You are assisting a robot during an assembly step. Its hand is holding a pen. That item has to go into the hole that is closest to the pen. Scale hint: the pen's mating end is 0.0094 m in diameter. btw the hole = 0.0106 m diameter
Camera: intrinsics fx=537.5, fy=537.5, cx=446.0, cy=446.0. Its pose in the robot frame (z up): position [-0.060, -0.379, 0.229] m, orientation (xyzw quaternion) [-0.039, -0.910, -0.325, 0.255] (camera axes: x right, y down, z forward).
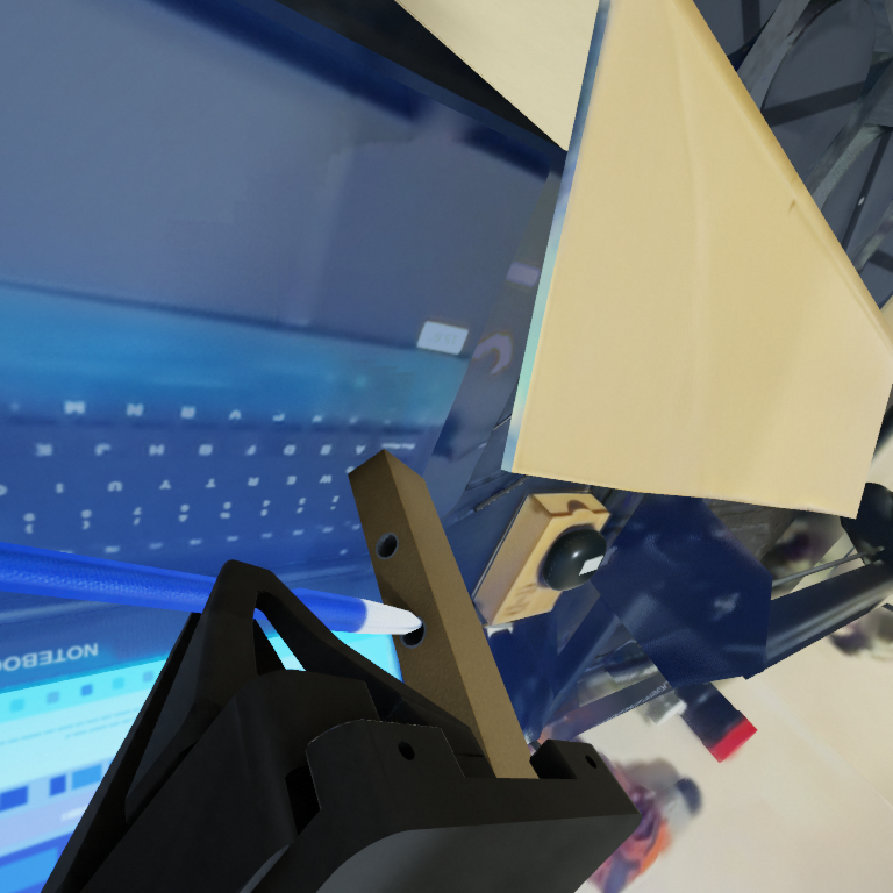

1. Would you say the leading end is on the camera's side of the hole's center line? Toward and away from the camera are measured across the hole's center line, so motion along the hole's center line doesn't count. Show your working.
Leading end at (419, 624), hole at (412, 631)
Gap along the axis ≈ 0.6 mm
Pushed straight in, it lands at (419, 624)
Its miss has a component of 4.4 px towards the camera
Scale that way ≈ 2.09 px/mm
Offset = 4.4 / 2.09 = 2.1 mm
Answer: yes
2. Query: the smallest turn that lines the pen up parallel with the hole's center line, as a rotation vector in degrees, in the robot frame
[0, 0, -8]
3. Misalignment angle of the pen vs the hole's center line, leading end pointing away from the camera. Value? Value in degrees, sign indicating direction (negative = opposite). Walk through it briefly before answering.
If it were straight, the pen would be seen about 34° from end-on
It's seen about 39° from end-on
Its rear end leans 39 - 34 = 5° away from the camera, so its leading end points towards the camera
Answer: -5
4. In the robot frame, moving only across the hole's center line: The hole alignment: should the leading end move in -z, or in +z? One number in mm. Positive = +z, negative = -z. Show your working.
Move down in the image ≈ 3.5 mm, along [0.62, 0.54, 0.57]
Move away from the camera ≈ 2.1 mm, along [0.43, 0.37, -0.82]
z: 3.5 × 0.57 + 2.1 × -0.82 = 0.3 mm
Answer: 0.3
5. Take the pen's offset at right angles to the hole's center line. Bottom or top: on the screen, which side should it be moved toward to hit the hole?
bottom
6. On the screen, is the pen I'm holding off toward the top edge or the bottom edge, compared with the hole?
top
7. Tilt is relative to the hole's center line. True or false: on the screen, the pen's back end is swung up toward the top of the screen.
False
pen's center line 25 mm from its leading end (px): (375, 618)
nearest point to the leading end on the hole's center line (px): (411, 631)
